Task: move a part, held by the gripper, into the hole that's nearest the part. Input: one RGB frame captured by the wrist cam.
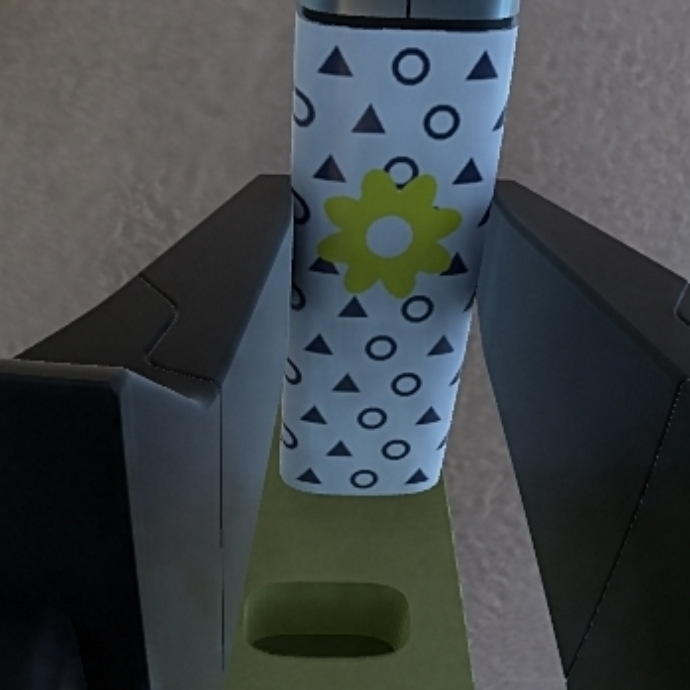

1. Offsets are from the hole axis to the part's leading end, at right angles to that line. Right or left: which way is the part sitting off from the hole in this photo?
right
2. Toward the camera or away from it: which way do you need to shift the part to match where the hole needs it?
Toward
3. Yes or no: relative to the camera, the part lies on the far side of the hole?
Yes
